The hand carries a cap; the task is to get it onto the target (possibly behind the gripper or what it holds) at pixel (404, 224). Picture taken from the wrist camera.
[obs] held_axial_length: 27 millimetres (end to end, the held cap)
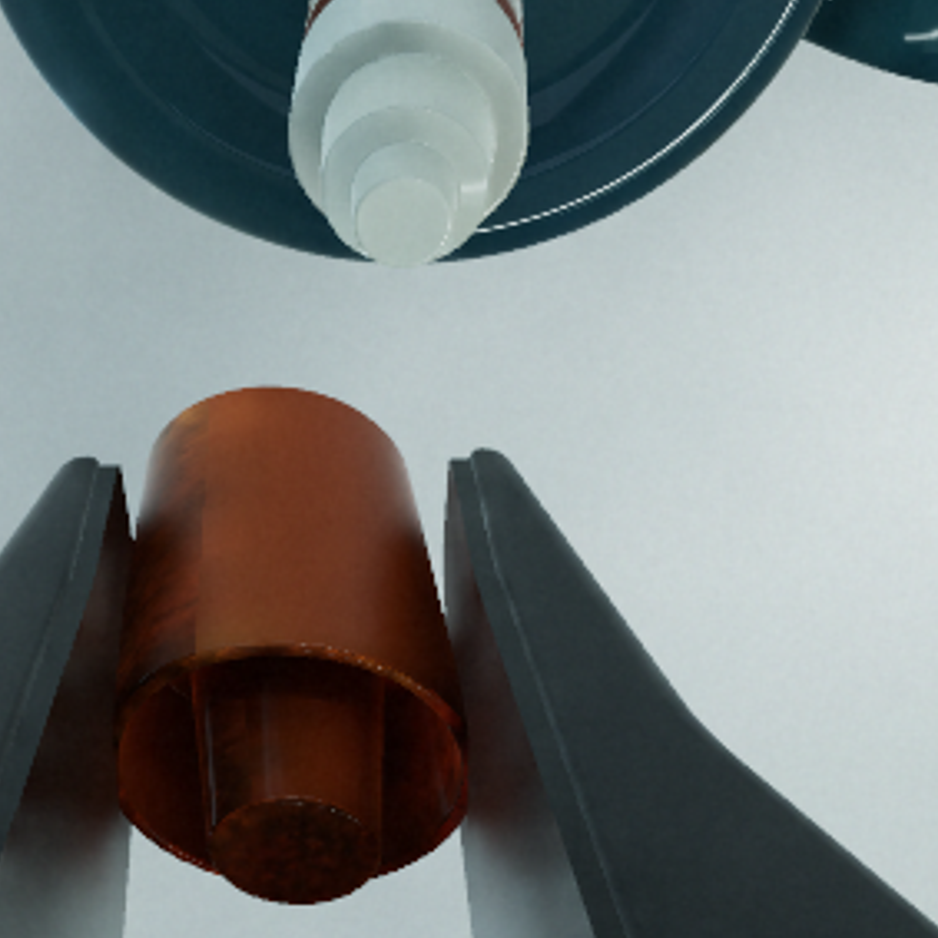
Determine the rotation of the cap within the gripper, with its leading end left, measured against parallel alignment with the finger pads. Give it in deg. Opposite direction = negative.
-2

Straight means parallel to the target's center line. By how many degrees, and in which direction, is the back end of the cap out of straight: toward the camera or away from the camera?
13°, away from the camera

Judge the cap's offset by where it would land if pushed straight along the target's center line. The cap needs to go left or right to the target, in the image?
Right

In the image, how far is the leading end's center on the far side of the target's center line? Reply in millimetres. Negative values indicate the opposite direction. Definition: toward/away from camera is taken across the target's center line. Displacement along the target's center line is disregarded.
1.7

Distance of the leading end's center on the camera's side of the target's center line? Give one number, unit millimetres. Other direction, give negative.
-1.7
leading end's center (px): [279, 483]
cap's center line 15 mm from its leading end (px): [271, 682]
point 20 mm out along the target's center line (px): [413, 362]
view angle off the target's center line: 24 deg
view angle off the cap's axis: 43 deg
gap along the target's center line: 31.2 mm
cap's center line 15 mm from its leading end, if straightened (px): [275, 630]
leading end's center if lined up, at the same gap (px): [419, 454]
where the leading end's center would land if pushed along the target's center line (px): [286, 250]
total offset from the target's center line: 8.0 mm
